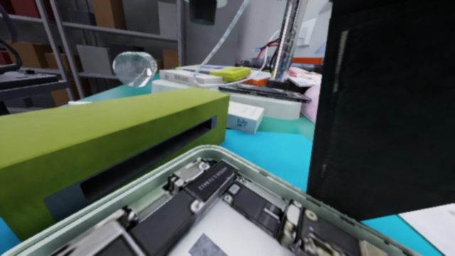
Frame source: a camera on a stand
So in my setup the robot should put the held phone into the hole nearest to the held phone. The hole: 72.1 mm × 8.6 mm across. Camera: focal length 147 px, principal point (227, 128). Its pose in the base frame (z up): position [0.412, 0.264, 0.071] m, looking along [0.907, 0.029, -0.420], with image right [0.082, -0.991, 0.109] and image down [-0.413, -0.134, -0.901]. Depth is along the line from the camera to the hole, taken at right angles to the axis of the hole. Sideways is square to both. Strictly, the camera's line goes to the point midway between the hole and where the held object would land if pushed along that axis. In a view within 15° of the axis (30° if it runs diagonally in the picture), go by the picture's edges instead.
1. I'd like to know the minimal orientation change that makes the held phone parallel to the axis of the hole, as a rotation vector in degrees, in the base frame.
[-4, 2, 6]
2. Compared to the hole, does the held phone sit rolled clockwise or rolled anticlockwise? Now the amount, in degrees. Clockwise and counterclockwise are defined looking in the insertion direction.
Clockwise, 0.7°
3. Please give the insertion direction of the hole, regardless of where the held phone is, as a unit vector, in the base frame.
[0.39, 0.92, 0.00]
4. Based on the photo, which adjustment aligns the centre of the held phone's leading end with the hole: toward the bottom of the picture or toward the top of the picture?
Up
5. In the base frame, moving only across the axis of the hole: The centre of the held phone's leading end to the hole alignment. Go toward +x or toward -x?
+x
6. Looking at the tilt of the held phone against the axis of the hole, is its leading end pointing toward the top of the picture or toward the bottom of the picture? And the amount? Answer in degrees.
Up, 7.3°
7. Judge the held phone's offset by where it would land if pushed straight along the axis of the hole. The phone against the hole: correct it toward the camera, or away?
away
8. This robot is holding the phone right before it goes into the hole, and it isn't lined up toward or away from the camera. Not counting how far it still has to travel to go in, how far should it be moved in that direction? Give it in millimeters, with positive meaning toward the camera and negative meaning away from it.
-16.0 mm
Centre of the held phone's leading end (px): (142, 183)
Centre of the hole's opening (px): (172, 144)
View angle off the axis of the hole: 51.2°
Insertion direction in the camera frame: [-0.88, -0.28, 0.38]
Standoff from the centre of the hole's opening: 11.0 mm
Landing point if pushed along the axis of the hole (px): (122, 170)
